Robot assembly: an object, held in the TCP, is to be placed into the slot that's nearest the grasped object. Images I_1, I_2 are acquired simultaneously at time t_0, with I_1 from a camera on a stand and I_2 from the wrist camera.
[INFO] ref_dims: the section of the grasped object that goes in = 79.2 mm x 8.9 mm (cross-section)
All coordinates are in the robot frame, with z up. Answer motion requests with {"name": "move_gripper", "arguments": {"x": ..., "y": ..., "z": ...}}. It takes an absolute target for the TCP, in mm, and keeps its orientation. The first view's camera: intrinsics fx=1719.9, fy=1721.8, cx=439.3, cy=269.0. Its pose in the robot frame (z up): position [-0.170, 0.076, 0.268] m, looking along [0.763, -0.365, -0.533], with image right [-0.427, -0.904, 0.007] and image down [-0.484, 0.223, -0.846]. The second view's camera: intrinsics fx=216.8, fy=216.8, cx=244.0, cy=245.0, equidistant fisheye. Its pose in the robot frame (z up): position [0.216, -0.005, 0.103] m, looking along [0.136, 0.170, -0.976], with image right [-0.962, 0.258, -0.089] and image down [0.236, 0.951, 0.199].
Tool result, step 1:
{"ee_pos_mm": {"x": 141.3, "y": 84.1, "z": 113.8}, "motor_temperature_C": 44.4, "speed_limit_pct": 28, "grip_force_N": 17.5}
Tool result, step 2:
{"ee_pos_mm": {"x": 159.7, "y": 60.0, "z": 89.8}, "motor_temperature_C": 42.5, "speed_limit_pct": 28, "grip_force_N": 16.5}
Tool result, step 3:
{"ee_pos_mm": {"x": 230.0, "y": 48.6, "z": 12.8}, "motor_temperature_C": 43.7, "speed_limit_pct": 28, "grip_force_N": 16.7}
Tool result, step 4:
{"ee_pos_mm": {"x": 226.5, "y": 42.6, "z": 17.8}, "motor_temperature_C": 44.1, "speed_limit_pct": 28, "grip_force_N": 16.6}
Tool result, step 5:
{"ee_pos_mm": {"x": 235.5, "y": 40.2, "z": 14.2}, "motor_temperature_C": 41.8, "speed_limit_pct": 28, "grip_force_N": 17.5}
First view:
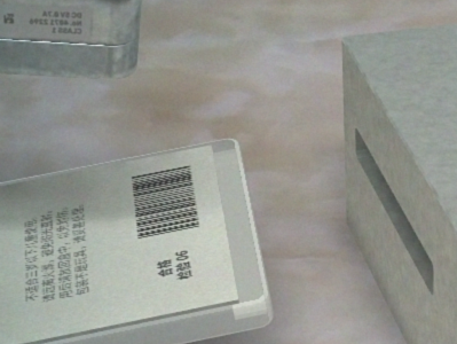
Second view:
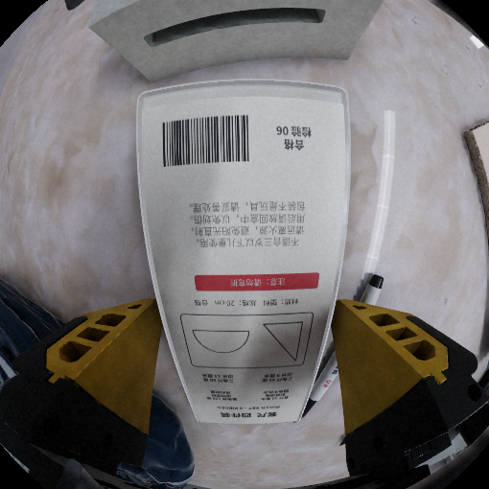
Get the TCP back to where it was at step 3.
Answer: {"name": "move_gripper", "arguments": {"x": 230.0, "y": 48.6, "z": 12.8}}

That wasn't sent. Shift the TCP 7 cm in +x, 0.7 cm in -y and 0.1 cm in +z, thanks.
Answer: {"name": "move_gripper", "arguments": {"x": 305.5, "y": 33.2, "z": 15.2}}
